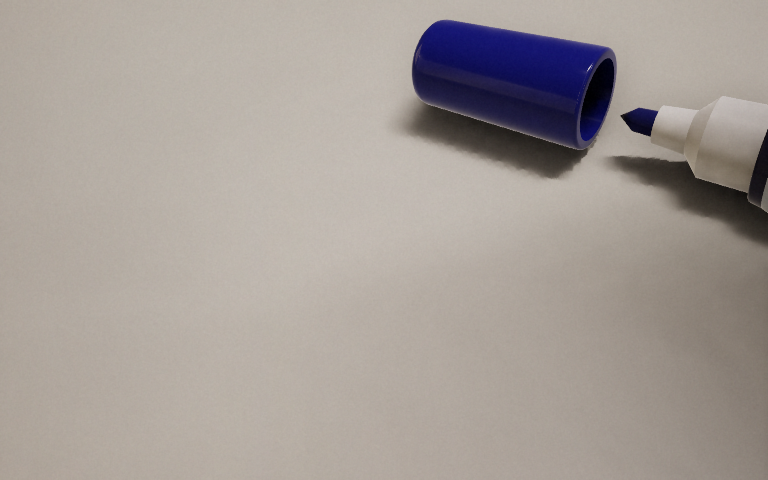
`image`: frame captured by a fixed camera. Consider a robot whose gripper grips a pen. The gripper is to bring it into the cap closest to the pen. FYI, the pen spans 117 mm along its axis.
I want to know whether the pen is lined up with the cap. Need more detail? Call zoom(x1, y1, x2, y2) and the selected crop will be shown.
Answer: zoom(488, 0, 768, 280)
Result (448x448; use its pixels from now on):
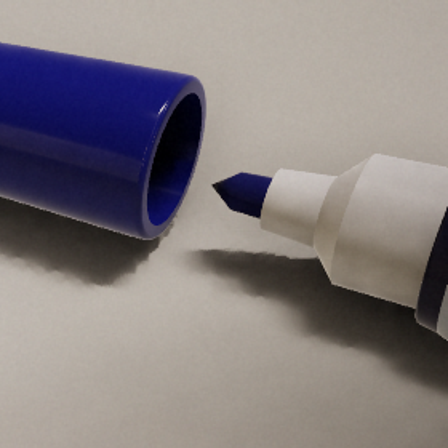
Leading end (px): [211, 184]
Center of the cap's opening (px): [175, 160]
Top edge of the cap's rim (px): [194, 93]
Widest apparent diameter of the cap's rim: 138 px
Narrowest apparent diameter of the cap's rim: 40 px
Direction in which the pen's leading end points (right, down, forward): [-0.82, -0.31, 0.48]
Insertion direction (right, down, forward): [-0.82, -0.31, 0.48]
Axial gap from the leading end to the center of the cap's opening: 4.8 mm
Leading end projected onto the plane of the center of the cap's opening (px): [170, 175]
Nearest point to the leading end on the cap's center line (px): [215, 170]
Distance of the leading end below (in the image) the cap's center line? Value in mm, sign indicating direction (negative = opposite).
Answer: 1.7
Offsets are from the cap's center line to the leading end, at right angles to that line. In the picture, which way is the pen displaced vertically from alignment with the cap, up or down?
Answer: Down
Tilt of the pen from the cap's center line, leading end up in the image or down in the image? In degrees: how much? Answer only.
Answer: 0°
